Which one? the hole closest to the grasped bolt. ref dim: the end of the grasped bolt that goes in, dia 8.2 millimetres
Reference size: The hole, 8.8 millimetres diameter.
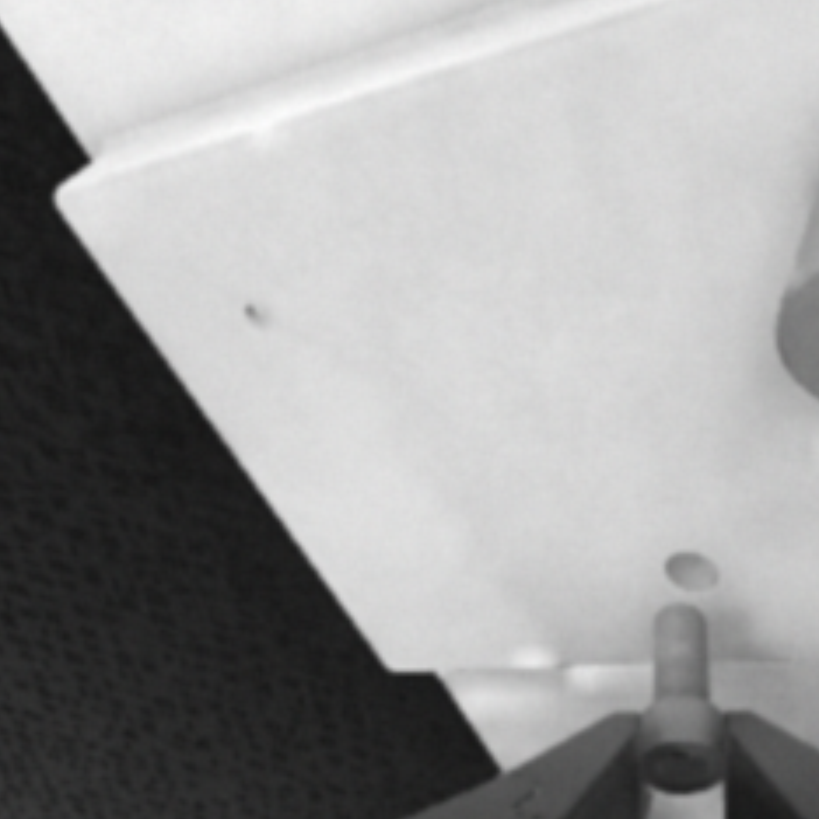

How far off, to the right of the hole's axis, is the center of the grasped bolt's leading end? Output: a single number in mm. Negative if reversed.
0.6
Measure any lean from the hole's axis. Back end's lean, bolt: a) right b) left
a
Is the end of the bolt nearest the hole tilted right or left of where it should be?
left
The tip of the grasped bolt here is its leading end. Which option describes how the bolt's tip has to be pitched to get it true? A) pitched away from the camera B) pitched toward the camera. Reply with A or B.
B
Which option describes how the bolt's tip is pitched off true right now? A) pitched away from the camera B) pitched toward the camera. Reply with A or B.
A
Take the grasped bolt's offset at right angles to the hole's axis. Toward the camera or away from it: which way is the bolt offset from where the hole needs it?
Toward
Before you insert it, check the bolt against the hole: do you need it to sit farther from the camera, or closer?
Farther
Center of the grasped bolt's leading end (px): (679, 621)
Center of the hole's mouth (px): (691, 573)
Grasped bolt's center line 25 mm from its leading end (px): (682, 750)
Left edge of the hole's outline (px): (665, 564)
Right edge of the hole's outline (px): (717, 581)
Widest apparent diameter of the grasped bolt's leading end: 53 px
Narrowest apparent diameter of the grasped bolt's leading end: 36 px
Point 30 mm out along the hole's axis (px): (645, 712)
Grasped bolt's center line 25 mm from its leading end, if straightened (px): (638, 748)
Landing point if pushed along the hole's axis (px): (698, 565)
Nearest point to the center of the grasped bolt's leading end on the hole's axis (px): (673, 629)
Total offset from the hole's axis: 2.3 mm
